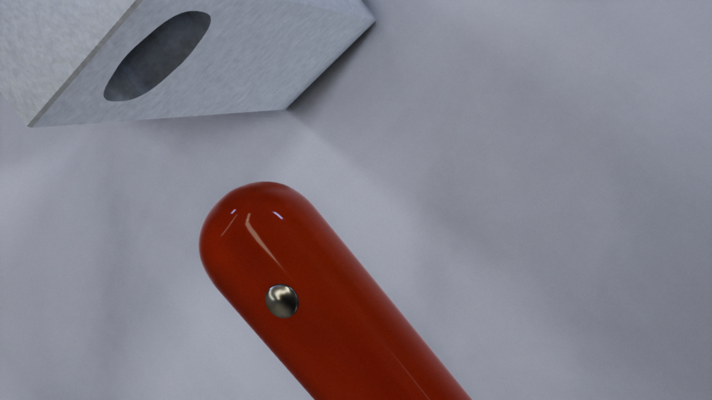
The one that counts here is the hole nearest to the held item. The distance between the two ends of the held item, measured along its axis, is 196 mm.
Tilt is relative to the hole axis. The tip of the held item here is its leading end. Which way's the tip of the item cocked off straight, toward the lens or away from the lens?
Toward
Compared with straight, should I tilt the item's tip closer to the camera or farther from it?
Farther from the camera.
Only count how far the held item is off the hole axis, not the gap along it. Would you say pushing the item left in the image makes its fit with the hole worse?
Yes
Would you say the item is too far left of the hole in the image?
Yes
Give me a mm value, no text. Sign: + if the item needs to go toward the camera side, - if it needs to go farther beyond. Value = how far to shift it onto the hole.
-3.4
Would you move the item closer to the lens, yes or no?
No
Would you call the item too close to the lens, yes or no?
Yes
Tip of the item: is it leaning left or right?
Left.
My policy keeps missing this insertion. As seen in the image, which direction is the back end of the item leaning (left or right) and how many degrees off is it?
Right, 2.0 degrees
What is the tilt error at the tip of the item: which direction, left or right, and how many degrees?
Left, 2.0°
